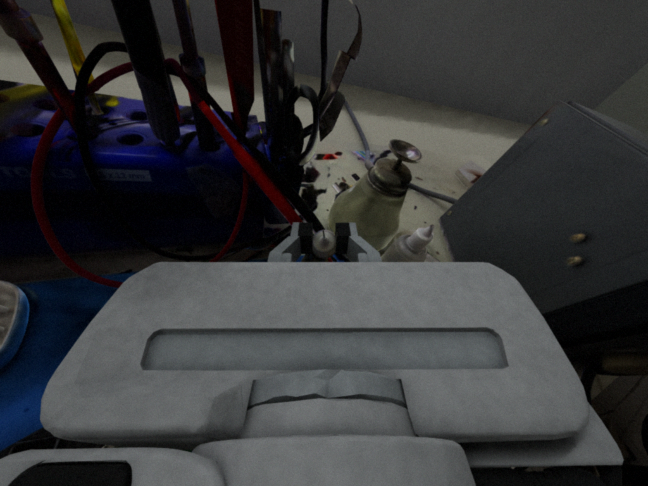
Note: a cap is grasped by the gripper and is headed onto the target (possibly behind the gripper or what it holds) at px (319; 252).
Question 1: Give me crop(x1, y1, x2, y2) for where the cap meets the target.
crop(270, 180, 370, 280)
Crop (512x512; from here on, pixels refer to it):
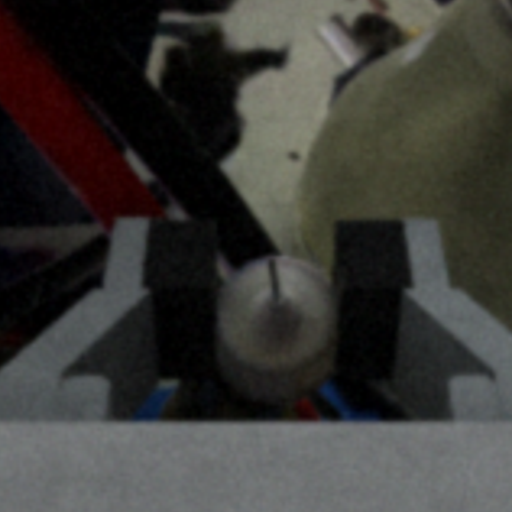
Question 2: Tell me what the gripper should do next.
Swing the cap's upper end 7° to the right and 24° away from the viewer, pivoting on its bottom. Shift the cap 1.1 mm to the left and 3.9 mm toward the viewer. Then guide it straight on.
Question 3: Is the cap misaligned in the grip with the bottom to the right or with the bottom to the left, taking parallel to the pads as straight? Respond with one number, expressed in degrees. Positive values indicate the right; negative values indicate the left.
0
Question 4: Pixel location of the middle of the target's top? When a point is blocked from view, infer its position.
(252, 374)
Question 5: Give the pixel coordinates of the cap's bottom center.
(276, 340)
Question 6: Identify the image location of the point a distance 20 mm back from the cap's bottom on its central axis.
(277, 296)
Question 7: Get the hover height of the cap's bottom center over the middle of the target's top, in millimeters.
4.9
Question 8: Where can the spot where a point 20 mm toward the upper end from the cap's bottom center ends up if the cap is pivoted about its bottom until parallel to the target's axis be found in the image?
(315, 254)
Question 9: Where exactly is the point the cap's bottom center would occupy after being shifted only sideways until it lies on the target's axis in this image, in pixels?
(260, 355)
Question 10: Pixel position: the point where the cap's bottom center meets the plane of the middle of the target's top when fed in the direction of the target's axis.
(267, 358)
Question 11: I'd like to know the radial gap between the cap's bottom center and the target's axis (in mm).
4.1
